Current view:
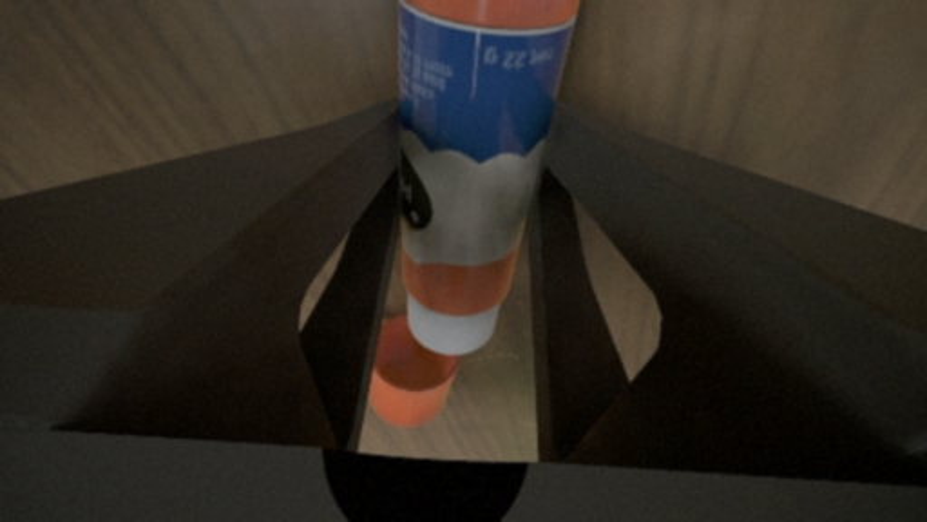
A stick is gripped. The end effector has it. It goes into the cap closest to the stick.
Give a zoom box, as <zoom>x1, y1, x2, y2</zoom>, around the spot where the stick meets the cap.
<zoom>210, 0, 710, 500</zoom>
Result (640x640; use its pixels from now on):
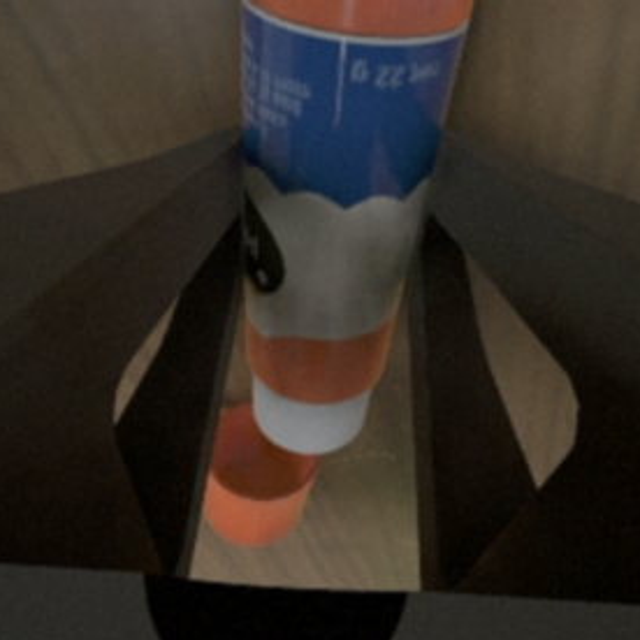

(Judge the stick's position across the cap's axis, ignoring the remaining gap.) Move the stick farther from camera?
No

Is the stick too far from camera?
Yes

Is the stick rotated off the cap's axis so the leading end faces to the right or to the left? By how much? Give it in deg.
right, 5 degrees

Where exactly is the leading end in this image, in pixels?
(309,406)

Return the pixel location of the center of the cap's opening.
(262,447)

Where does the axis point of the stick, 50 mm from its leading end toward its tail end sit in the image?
(332,209)

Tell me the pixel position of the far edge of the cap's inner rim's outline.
(272,404)

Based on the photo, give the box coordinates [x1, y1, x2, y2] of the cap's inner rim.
[206, 403, 316, 497]

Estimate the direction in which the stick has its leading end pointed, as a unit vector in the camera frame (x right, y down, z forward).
[-0.09, 0.70, 0.71]

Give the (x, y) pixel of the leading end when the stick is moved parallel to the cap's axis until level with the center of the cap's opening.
(299,445)

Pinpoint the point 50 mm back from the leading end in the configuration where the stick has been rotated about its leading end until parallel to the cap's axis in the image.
(359,212)
